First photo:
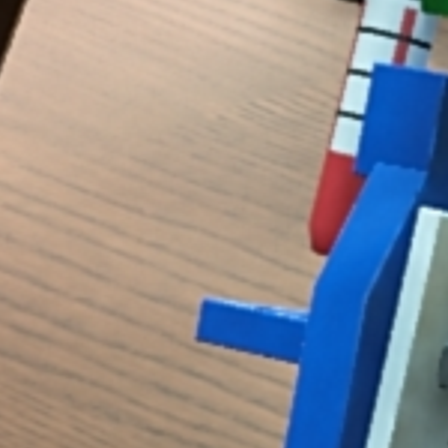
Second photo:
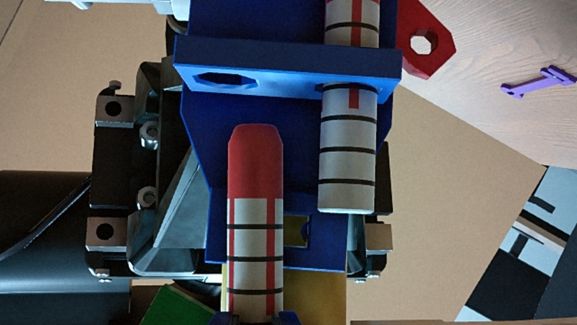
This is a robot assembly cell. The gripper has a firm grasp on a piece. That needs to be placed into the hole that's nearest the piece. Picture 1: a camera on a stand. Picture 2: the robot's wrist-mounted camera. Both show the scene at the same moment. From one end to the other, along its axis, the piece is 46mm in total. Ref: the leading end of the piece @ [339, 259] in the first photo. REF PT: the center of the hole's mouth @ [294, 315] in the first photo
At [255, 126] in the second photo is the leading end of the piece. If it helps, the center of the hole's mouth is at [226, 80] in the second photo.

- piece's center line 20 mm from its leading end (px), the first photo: [380, 92]
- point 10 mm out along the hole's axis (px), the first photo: [311, 229]
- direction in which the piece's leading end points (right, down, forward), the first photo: [-0.24, 0.97, -0.02]
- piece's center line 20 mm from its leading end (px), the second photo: [255, 248]
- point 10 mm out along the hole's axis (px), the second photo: [222, 140]
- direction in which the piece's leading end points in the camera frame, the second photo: [0.00, -1.00, 0.09]
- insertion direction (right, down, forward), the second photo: [0.06, -0.99, 0.11]
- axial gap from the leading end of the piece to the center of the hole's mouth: 7.2 mm
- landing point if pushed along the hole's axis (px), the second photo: [258, 83]
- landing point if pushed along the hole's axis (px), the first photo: [327, 320]

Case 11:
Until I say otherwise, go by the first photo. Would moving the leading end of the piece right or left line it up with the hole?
left

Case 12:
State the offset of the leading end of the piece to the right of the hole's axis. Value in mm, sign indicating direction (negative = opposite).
3.8

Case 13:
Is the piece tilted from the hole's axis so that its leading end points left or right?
left

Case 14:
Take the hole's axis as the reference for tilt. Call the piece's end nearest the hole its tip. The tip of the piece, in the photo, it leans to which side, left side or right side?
left

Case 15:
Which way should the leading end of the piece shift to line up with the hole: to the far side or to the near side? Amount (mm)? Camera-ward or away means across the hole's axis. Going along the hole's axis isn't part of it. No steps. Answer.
3.7 mm to the near side

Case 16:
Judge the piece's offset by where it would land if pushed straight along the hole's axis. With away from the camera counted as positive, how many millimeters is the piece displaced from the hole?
3.7 mm

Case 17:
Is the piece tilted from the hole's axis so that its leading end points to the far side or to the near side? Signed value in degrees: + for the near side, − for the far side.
2

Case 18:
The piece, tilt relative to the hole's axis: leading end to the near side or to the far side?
near side
